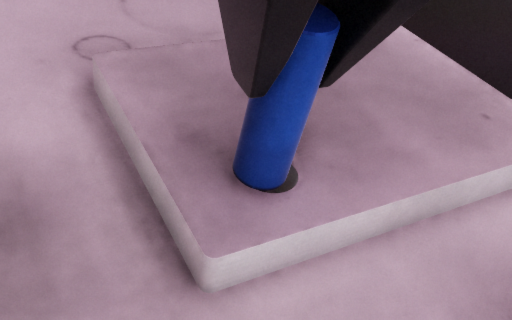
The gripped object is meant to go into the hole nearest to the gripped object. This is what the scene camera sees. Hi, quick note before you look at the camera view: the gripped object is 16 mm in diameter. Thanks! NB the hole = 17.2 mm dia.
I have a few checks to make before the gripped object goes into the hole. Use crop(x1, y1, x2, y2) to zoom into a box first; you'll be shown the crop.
crop(140, 20, 420, 300)
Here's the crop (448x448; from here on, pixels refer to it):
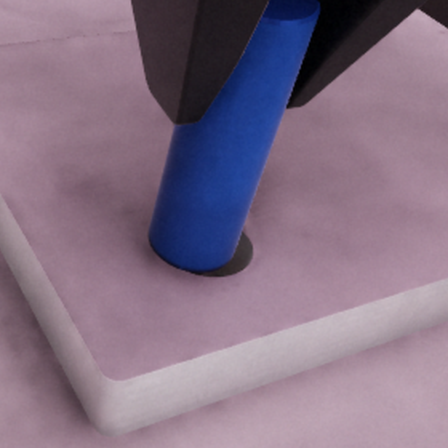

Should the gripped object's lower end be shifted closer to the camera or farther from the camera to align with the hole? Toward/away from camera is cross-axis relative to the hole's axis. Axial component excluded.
farther

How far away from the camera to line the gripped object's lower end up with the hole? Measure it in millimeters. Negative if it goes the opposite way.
2.8

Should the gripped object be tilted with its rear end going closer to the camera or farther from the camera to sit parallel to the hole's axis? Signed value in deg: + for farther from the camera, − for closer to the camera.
4.2

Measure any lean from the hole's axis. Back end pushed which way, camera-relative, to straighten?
Away from the camera.

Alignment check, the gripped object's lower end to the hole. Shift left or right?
right

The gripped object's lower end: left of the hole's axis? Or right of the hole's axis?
left

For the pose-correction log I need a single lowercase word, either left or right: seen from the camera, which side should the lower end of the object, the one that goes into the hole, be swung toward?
right

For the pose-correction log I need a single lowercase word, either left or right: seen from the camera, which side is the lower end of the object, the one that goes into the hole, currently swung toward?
left

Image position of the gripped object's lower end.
(191, 241)

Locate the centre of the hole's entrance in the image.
(206, 244)

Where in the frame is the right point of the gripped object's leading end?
(234, 252)

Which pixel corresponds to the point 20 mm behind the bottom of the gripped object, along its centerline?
(216, 156)

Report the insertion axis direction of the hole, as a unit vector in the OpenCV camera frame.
[-0.14, 0.77, 0.62]

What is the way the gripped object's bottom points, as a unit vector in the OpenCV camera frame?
[-0.20, 0.71, 0.68]

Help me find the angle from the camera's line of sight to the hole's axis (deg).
50.5

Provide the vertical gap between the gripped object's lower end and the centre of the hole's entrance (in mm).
2.2

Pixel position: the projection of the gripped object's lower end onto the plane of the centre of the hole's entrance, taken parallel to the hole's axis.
(189, 250)
